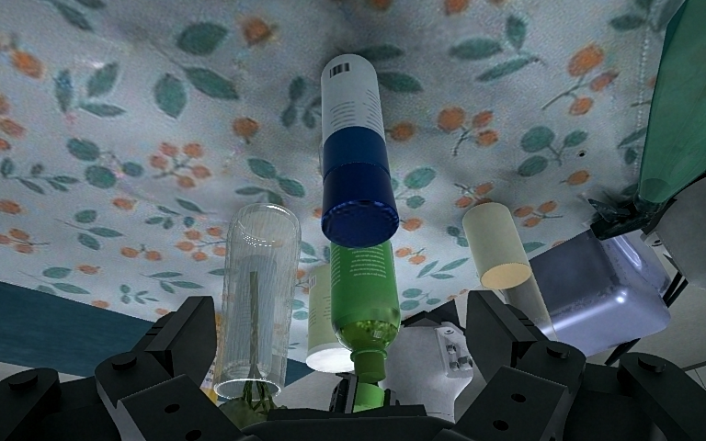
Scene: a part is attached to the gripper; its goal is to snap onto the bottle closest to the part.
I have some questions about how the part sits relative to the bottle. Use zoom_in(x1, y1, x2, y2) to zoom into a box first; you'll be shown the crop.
zoom_in(320, 341, 420, 441)
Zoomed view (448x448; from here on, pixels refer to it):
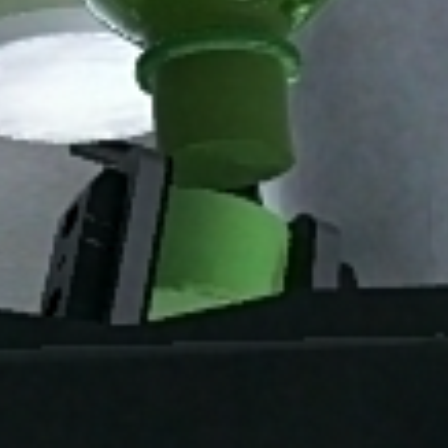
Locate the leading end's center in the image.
(212, 220)
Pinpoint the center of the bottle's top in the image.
(224, 165)
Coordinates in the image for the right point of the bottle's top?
(295, 160)
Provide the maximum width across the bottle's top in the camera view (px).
139
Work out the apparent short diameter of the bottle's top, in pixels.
49
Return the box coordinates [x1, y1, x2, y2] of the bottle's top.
[155, 139, 294, 189]
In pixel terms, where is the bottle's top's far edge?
(226, 189)
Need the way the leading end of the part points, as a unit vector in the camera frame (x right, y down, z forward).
[0.18, -0.73, 0.65]
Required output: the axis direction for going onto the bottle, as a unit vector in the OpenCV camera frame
[-0.05, -0.77, 0.63]
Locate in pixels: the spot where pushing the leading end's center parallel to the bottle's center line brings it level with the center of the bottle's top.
(209, 176)
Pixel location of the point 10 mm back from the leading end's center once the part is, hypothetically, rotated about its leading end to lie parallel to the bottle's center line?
(215, 275)
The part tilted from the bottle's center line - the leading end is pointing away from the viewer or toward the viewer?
Away
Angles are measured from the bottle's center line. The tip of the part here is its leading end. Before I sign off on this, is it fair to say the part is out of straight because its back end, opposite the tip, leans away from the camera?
No
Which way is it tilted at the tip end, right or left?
right
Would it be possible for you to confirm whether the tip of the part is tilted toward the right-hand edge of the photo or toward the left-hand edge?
It is tilted toward the right-hand edge.
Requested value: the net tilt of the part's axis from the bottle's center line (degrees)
13
